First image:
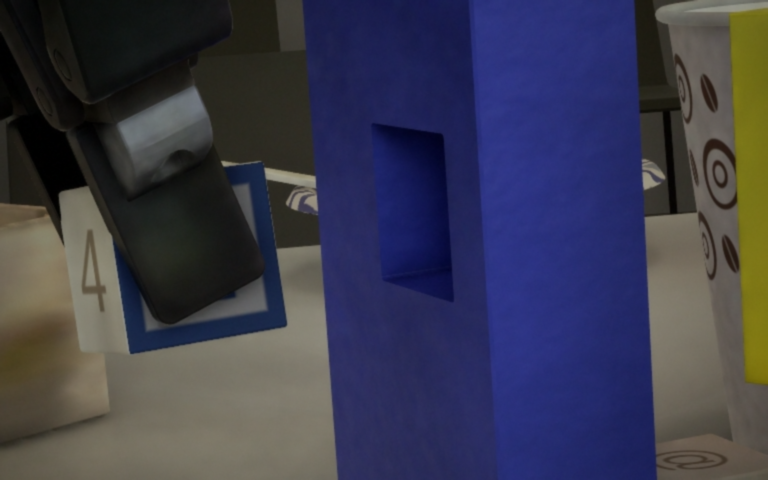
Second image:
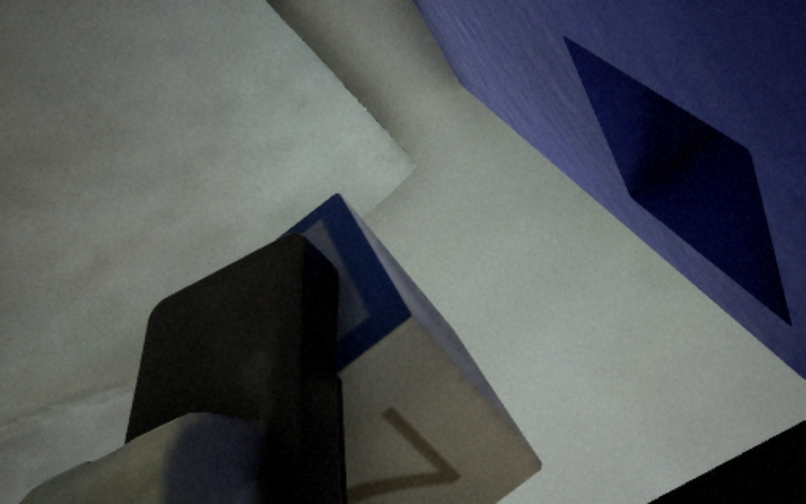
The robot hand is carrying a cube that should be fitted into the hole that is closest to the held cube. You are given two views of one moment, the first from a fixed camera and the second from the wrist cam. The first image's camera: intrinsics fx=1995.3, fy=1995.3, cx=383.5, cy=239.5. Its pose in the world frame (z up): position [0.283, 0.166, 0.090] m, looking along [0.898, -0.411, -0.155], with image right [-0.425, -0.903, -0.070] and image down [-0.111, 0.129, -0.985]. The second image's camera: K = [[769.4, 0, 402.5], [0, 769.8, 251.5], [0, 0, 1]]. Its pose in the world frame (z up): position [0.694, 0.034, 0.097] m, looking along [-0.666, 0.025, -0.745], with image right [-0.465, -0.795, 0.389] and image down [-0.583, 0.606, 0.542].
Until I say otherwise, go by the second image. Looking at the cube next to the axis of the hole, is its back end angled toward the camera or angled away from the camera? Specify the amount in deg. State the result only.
away, 1 degree
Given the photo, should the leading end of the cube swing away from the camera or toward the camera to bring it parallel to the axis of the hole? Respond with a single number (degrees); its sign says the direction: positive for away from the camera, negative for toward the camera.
1
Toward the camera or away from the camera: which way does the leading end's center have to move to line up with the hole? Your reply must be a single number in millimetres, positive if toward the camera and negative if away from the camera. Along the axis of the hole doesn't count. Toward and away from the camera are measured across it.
0
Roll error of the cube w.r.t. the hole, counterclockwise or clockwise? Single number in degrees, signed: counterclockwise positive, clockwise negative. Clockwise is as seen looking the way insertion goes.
9
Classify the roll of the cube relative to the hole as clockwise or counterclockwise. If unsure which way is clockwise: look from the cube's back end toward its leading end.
counterclockwise
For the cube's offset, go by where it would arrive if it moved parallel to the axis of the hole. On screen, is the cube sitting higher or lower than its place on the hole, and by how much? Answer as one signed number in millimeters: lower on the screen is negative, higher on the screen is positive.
+4 mm
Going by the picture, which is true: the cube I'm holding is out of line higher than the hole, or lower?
higher
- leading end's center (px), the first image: (246, 246)
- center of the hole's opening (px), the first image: (411, 210)
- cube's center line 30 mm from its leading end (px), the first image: (91, 271)
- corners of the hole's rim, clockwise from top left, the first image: (371, 122), (443, 133), (454, 303), (381, 280)
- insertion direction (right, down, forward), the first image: [0.90, -0.13, 0.41]
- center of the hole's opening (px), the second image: (675, 179)
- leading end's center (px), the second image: (437, 322)
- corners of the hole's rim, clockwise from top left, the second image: (561, 34), (750, 150), (792, 328), (630, 197)
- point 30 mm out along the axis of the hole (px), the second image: (475, 330)
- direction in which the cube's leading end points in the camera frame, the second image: [0.79, -0.61, -0.04]
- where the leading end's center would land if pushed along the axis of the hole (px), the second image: (656, 157)
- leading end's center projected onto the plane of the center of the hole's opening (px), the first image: (407, 224)
